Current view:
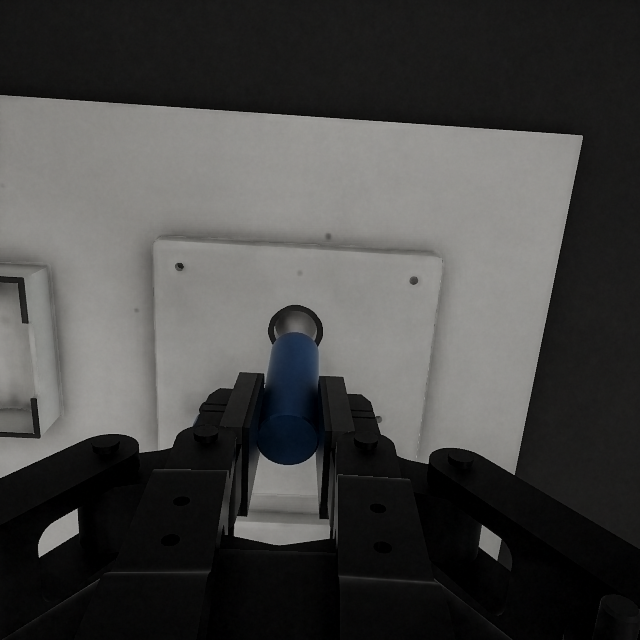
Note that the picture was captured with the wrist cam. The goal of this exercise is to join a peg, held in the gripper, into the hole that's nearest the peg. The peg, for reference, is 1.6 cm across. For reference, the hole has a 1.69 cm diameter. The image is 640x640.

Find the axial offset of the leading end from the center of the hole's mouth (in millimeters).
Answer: 36
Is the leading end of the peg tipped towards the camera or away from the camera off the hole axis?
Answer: towards
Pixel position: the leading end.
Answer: (295, 353)
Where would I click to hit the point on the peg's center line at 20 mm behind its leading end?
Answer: (292, 382)
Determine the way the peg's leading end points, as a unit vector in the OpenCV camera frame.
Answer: [0.00, -0.39, 0.92]
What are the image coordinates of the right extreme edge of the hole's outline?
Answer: (317, 332)
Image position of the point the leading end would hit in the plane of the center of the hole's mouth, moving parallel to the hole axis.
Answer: (297, 319)
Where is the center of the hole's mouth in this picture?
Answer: (295, 331)
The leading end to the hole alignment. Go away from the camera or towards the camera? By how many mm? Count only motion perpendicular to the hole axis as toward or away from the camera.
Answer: 5 mm away
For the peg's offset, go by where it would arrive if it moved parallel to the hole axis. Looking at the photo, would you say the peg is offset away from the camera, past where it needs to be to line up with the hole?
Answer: No
